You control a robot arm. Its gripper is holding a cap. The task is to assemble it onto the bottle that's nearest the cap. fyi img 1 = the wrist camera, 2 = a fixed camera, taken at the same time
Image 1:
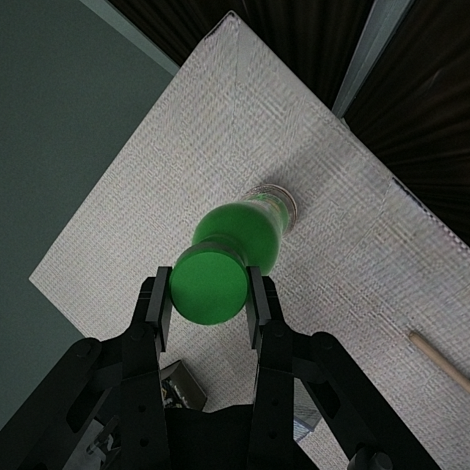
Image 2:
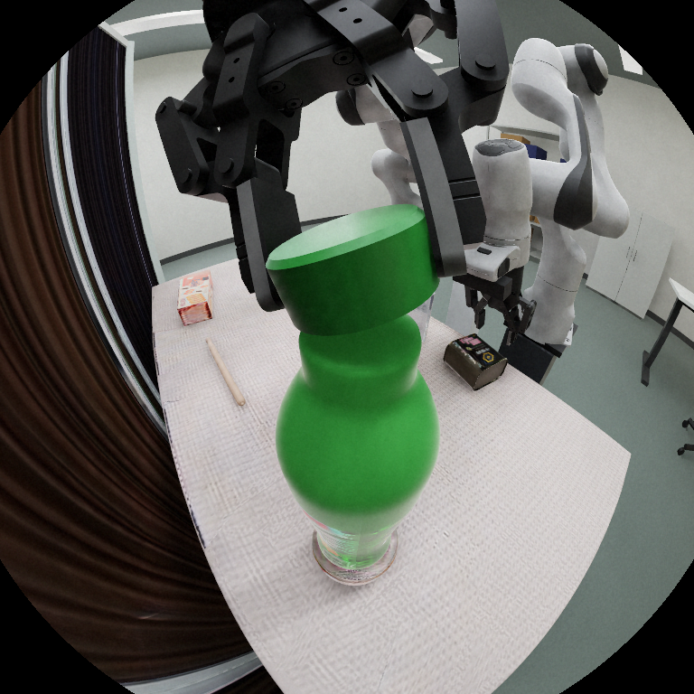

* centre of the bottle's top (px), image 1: [214, 266]
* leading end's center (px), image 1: [209, 277]
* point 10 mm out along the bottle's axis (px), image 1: [209, 271]
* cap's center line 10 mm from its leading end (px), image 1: [209, 283]
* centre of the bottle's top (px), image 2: [360, 328]
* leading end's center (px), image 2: [363, 290]
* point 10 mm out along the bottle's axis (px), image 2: [361, 295]
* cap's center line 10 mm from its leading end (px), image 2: [351, 254]
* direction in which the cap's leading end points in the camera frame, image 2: [0.32, 0.78, 0.53]
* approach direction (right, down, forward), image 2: [0.01, 0.79, 0.61]
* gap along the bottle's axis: 10.1 mm
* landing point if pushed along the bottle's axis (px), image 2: [362, 322]
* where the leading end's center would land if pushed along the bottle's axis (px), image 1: [214, 271]
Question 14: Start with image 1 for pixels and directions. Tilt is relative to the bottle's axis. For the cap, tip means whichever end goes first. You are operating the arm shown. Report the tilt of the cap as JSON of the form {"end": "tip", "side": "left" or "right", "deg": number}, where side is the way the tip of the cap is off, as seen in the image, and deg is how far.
{"end": "tip", "side": "left", "deg": 18}
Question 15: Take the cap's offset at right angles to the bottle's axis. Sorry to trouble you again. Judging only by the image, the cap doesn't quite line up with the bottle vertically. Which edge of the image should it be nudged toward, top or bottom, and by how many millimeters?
Top, 3.0 mm
